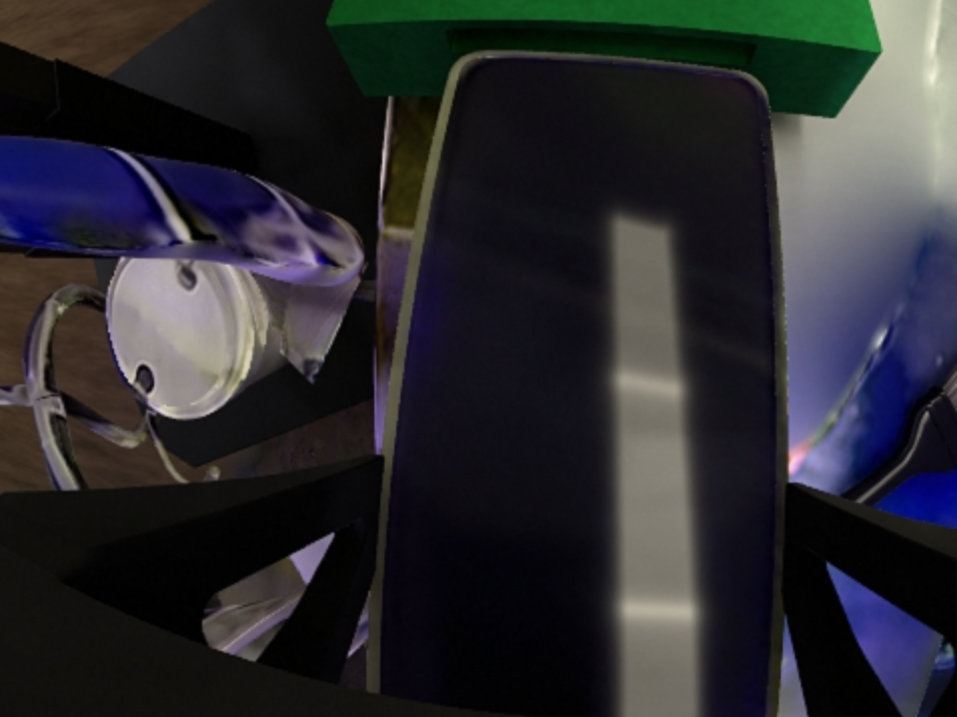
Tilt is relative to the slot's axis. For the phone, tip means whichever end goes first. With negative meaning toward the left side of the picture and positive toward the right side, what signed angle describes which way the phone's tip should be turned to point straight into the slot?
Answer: -1.6°
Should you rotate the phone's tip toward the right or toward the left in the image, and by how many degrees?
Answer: Toward the left, 1.6°
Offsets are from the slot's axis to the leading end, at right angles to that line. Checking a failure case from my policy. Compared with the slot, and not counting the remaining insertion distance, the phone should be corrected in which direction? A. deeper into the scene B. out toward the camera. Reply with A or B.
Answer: B
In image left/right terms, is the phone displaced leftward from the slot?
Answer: No
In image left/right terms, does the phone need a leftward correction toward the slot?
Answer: Yes
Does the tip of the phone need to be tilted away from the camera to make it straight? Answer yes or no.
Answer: no
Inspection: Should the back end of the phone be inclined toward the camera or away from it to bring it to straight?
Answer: The back end should be inclined 3.6° away from the camera.
